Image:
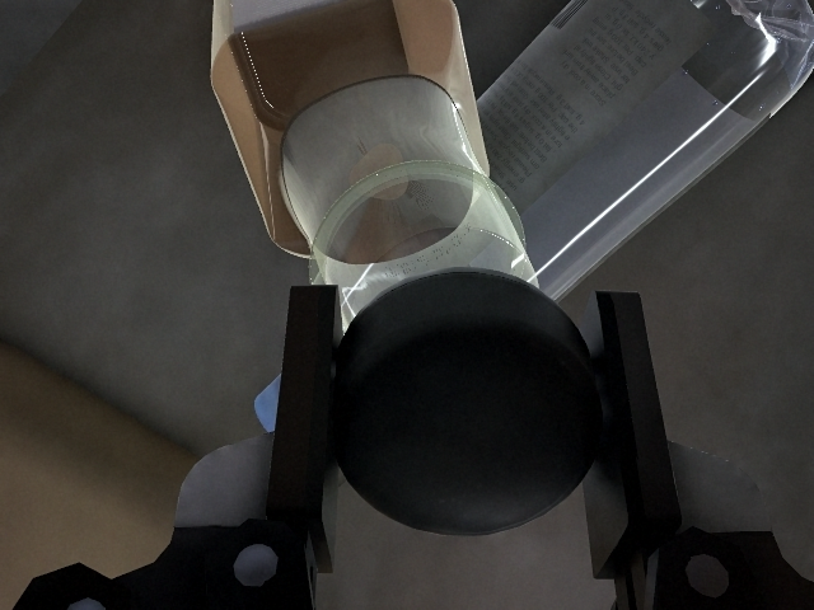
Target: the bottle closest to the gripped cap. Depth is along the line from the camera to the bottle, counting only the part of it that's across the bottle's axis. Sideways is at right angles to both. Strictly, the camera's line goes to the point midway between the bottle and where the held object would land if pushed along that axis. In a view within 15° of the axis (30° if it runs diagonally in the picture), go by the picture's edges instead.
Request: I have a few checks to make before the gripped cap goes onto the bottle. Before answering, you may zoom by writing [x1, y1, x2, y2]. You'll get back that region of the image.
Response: [250, 130, 670, 550]
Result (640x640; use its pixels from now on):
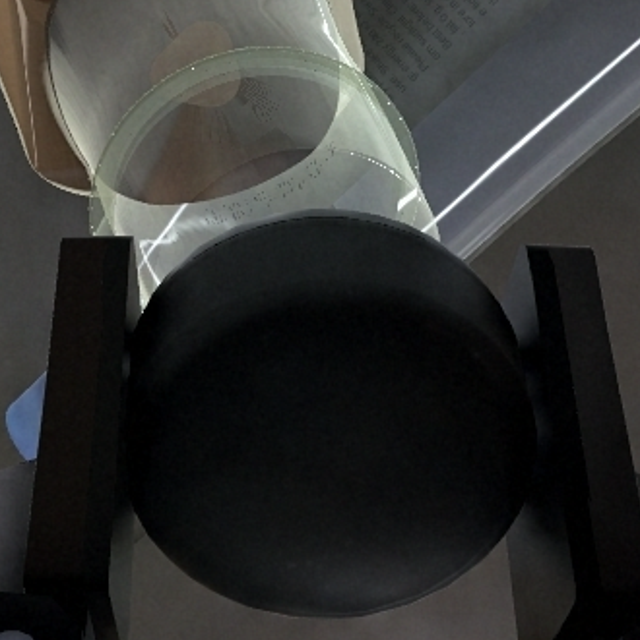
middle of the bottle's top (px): (301,284)
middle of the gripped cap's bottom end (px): (319,379)
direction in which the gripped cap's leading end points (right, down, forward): [0.00, -0.46, 0.89]
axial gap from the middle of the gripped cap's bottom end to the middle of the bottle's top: 5.3 mm
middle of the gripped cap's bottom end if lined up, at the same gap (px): (313,312)
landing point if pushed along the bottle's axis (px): (306,350)
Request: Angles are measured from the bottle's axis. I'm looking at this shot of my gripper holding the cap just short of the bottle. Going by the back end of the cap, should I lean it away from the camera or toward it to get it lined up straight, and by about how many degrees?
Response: Away from the camera, 7°
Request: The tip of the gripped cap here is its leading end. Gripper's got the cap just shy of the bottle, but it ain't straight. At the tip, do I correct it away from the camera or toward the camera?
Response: Toward
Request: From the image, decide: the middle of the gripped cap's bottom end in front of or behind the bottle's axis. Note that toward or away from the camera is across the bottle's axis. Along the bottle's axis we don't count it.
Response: behind
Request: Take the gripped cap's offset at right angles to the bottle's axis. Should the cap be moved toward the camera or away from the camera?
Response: toward the camera
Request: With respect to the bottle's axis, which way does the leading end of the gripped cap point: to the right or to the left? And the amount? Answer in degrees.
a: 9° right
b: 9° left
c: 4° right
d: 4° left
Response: a
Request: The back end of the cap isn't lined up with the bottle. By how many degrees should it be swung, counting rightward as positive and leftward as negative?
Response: +9°
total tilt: 12°
